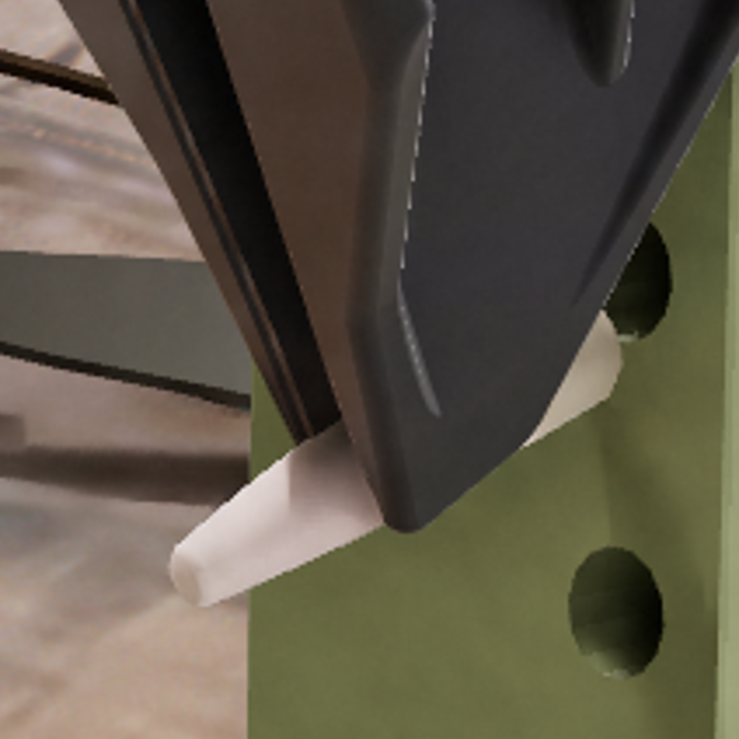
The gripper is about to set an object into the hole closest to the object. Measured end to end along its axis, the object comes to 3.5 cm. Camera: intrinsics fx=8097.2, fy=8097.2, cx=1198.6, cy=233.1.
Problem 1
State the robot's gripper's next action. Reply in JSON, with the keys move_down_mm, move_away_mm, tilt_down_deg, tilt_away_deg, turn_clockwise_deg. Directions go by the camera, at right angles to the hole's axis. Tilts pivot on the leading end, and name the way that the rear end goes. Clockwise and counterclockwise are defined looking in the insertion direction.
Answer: {"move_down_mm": -3.5, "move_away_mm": -2.1, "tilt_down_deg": -18, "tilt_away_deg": -15, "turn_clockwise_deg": 0}
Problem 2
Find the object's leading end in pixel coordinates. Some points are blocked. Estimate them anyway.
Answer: [597, 332]
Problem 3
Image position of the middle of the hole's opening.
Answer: [623, 274]
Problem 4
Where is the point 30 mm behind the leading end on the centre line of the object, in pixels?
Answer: [240, 539]
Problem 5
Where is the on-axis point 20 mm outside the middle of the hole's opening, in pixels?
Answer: [401, 314]
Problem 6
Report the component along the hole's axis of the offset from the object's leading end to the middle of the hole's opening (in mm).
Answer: 1.4 mm
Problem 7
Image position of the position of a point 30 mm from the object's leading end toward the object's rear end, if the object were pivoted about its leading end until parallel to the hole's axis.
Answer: [258, 396]
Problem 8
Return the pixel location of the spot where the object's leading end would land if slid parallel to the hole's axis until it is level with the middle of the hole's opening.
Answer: [612, 330]
